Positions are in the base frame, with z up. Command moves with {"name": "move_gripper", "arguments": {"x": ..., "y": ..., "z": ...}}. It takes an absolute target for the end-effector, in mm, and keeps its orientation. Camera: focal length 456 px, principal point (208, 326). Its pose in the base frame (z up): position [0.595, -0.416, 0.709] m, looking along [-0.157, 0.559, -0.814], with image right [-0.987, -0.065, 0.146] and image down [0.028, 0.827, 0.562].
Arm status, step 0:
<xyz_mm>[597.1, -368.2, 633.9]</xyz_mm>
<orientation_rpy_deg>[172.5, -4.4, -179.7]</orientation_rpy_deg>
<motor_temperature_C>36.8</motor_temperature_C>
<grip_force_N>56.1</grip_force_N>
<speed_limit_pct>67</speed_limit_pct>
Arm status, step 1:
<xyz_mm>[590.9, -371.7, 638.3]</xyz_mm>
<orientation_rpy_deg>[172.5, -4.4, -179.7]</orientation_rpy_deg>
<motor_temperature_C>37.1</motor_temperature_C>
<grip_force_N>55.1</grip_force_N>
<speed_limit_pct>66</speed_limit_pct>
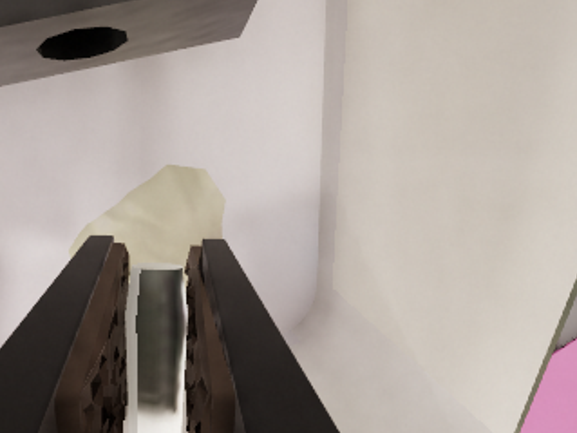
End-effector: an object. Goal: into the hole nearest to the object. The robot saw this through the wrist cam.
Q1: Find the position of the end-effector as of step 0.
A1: [597.1, -368.2, 633.9]
